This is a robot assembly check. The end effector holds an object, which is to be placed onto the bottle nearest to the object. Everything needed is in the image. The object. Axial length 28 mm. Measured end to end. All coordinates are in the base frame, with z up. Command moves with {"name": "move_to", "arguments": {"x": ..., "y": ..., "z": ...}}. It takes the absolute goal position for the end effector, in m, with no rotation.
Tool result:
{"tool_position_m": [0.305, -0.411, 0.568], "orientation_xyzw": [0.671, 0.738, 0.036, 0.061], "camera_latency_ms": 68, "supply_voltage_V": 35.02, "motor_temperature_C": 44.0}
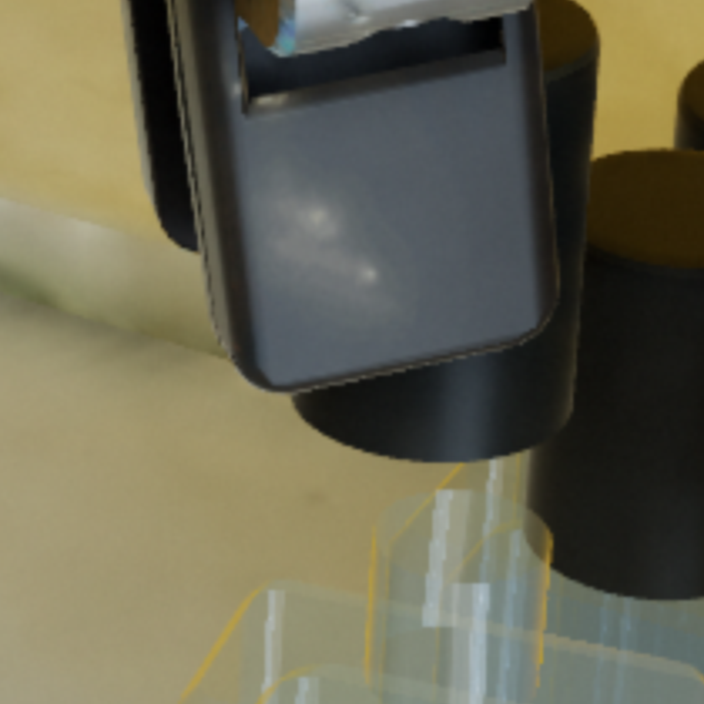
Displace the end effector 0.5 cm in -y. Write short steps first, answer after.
Now at [0.305, -0.411, 0.568]
Move by [0.000, -0.005, 0.000]
x: 0.305 + 0.000 = 0.305
y: -0.411 - 0.005 = -0.416
z: 0.568 + 0.000 = 0.568
Final answer: {"name": "move_to", "arguments": {"x": 0.305, "y": -0.416, "z": 0.568}}
